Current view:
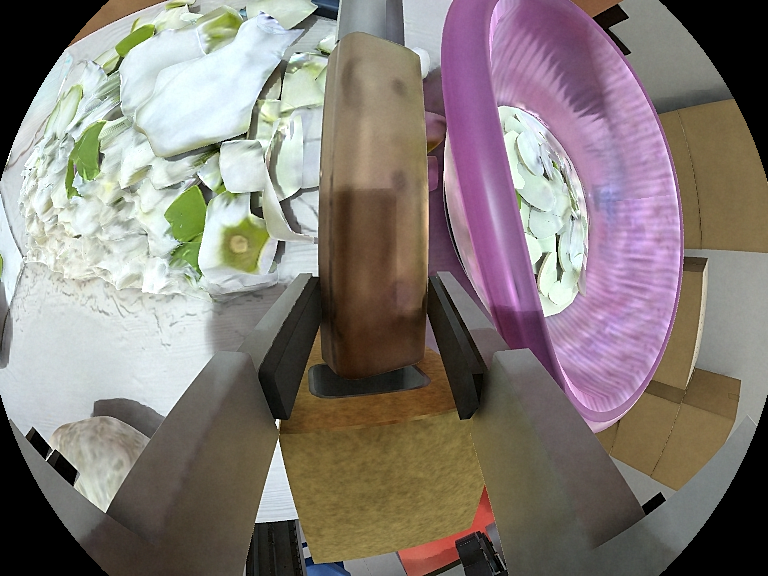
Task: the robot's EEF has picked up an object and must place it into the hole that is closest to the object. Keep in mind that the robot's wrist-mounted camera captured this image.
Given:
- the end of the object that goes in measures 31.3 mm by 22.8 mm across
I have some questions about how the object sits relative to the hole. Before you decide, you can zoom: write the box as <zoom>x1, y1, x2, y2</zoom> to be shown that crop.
<zoom>160, 0, 590, 430</zoom>
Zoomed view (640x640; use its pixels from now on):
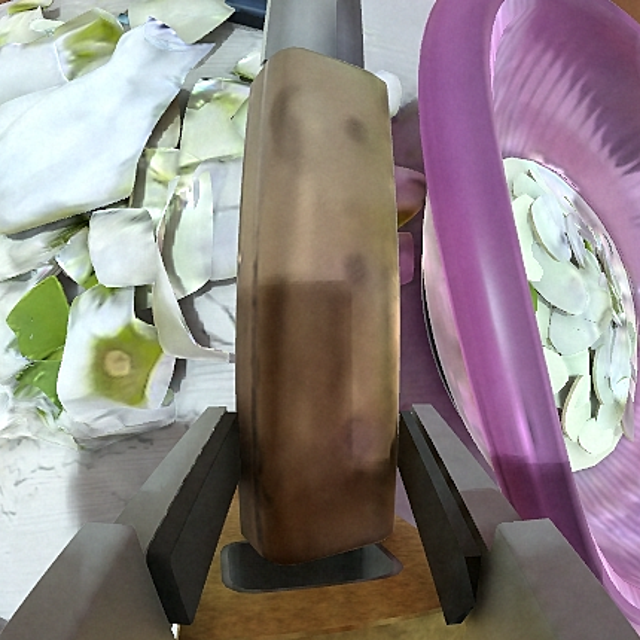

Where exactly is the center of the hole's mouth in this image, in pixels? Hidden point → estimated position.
[307, 558]

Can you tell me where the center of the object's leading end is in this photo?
[316, 536]

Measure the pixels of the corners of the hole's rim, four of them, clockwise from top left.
[226, 543], [362, 532], [404, 572], [231, 592]

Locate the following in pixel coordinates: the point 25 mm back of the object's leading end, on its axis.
[315, 426]

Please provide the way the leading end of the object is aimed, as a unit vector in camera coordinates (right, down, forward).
[0.00, 0.99, 0.16]

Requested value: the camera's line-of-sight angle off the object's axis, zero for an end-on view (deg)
65.9

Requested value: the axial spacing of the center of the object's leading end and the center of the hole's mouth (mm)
1.2

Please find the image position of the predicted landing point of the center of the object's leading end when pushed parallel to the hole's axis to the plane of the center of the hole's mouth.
[316, 542]

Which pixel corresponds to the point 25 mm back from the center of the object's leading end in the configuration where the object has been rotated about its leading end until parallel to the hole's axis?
[316, 425]

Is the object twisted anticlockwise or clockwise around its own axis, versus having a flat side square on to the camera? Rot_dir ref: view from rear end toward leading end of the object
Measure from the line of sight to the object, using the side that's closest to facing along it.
anticlockwise

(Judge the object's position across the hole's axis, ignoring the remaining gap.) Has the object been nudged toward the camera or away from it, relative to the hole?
Away from it

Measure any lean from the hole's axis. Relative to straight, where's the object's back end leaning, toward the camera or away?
It's leaning toward the camera.

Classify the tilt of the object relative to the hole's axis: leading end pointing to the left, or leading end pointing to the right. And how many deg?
0.4° right

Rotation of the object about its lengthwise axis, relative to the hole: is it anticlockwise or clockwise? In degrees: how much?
15.2° anticlockwise

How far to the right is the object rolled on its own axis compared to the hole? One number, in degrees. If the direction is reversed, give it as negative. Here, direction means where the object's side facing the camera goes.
+15.2

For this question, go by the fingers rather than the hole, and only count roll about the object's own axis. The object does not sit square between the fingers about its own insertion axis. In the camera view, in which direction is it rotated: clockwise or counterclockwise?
Counterclockwise

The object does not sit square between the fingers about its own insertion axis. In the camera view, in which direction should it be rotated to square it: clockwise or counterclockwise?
Clockwise
